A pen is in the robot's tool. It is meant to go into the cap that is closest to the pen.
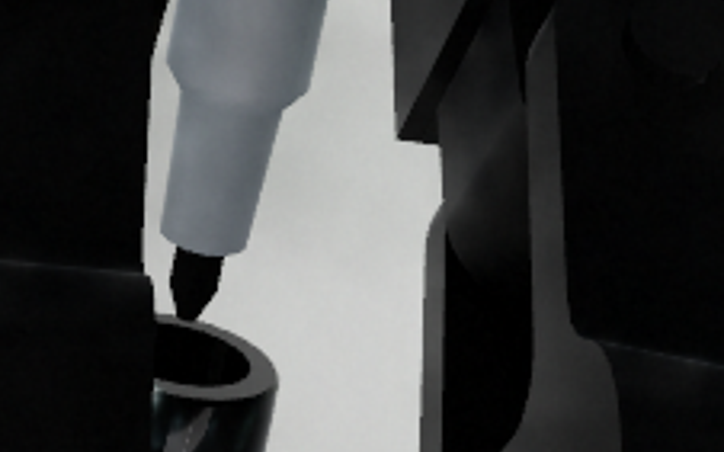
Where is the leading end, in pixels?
(186, 318)
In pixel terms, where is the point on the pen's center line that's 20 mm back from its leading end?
(238, 66)
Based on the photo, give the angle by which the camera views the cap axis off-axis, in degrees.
69.1°
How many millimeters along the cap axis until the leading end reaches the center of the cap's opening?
3 mm
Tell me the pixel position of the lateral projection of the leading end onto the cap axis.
(186, 310)
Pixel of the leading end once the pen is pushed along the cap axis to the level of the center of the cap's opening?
(177, 361)
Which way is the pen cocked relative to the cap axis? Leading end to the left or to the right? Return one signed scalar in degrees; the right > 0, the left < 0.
+0.2
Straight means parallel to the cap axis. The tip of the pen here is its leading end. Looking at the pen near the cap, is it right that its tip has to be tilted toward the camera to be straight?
Yes
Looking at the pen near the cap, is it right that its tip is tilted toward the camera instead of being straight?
No
